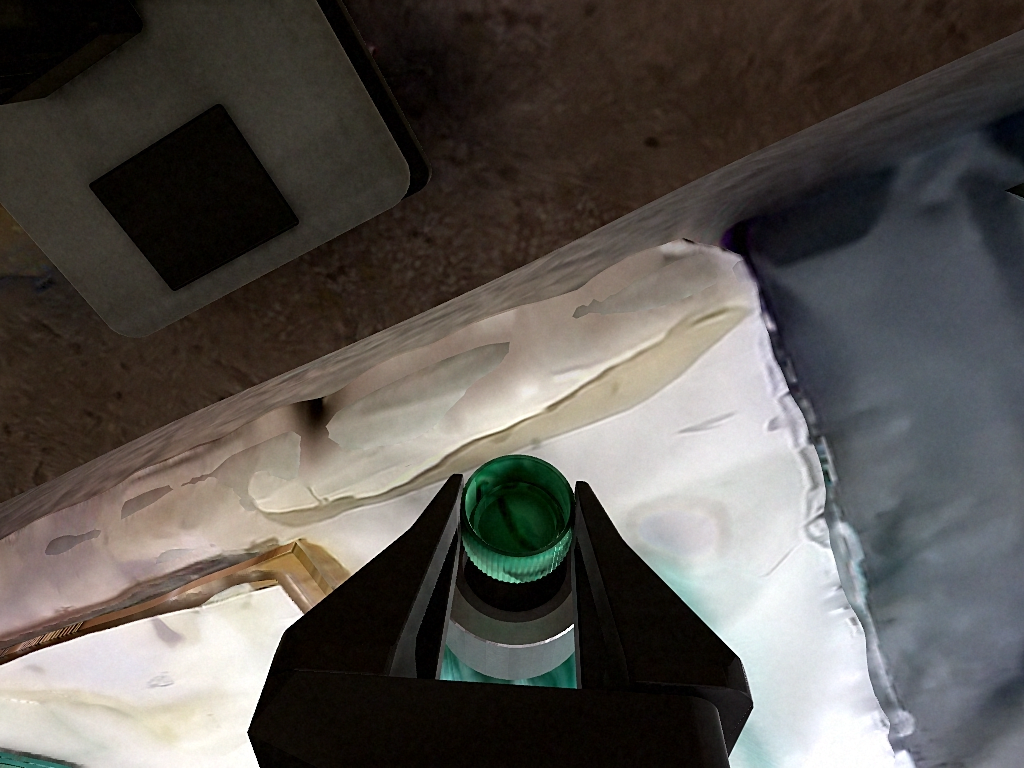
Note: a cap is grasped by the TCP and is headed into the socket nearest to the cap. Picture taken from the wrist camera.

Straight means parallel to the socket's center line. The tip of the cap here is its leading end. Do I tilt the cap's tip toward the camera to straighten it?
Yes.
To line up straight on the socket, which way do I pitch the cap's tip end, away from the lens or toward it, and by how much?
Toward the lens, 5°
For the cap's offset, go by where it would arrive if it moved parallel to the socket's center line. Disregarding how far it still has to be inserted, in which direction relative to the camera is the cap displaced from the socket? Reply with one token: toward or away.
toward
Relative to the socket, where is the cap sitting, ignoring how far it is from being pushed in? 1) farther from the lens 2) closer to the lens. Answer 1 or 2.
2
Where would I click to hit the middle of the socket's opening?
(514, 560)
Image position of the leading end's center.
(516, 531)
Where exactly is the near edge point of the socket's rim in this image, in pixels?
(511, 611)
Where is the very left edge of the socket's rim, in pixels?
(462, 557)
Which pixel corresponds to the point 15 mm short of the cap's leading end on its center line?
(517, 506)
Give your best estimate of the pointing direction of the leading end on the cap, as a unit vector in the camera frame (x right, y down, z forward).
[-0.02, 0.62, 0.78]
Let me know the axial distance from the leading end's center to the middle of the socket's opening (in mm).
22.9 mm
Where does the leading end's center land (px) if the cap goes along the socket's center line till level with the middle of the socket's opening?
(513, 569)
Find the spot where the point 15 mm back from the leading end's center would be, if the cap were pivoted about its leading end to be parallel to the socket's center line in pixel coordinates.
(518, 502)
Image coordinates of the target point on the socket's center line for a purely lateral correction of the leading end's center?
(517, 522)
